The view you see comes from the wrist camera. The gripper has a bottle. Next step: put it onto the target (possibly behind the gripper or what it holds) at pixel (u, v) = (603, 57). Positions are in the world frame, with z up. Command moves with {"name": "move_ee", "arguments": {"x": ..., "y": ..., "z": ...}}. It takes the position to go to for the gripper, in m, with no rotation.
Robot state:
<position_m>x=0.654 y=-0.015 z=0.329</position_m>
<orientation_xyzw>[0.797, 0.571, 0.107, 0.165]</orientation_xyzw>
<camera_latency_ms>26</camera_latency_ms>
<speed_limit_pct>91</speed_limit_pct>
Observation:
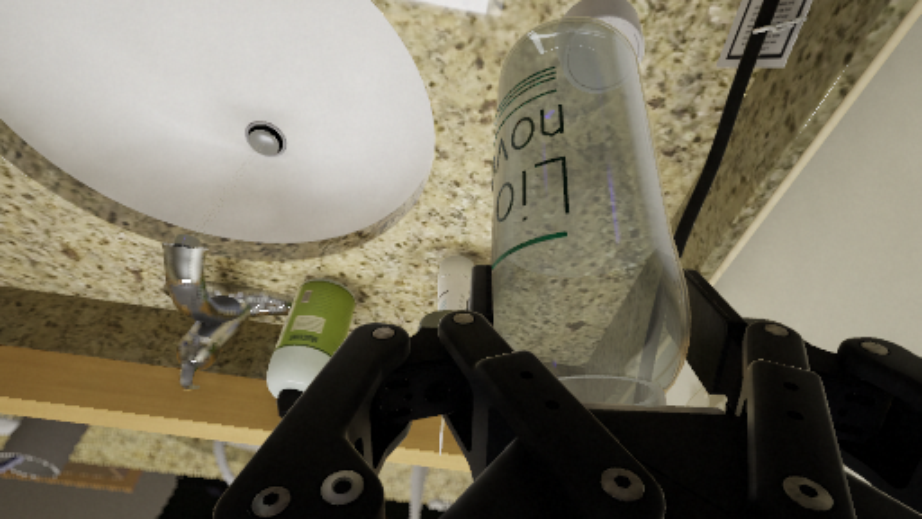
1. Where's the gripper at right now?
x=0.654 y=-0.015 z=0.329
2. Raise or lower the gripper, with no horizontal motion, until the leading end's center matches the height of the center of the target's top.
{"name": "move_ee", "arguments": {"x": 0.654, "y": -0.015, "z": 0.322}}
